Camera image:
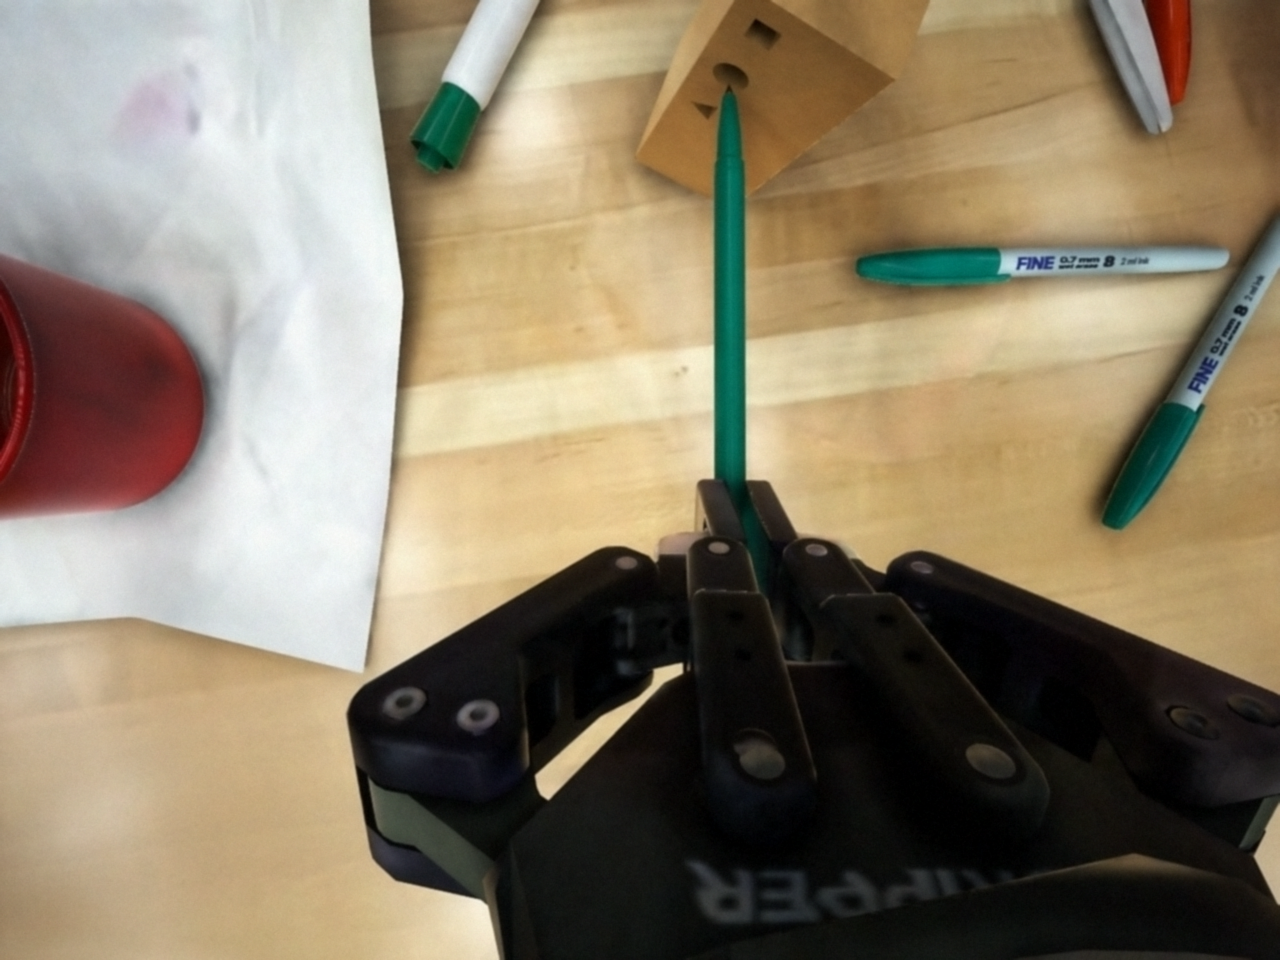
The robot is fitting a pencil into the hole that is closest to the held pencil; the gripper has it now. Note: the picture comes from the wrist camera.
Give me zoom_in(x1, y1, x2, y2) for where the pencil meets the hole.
zoom_in(620, 30, 800, 210)
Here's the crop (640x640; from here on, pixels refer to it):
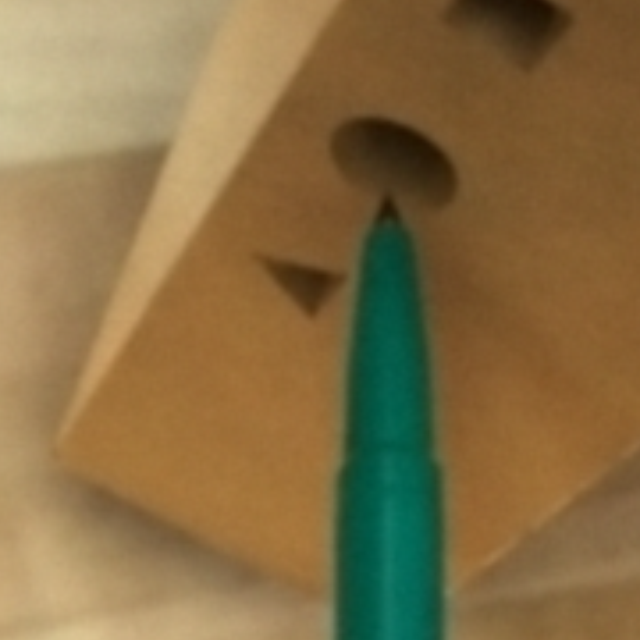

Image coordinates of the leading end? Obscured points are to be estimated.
[387, 195]

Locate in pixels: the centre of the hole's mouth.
[393, 166]

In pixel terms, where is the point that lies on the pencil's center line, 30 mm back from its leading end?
[389, 588]

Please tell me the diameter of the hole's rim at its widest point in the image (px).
137 px

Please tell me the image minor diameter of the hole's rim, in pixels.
81 px

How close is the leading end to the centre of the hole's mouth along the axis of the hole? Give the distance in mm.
0 mm

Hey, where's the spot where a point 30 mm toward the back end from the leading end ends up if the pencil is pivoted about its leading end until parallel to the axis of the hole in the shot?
[241, 570]

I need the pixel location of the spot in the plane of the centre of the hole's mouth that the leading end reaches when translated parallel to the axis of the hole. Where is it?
[388, 192]

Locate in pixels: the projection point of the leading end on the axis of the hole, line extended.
[392, 168]

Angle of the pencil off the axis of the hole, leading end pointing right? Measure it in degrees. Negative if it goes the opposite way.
-21

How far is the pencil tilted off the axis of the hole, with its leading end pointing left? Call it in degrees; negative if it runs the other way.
+21

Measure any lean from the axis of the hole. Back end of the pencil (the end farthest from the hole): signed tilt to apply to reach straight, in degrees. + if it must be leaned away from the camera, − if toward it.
5°

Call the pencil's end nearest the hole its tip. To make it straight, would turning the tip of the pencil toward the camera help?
Yes

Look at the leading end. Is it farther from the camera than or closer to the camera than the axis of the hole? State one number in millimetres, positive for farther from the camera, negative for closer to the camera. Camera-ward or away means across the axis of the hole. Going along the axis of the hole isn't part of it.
+3

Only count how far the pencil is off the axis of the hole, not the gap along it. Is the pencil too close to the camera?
No.
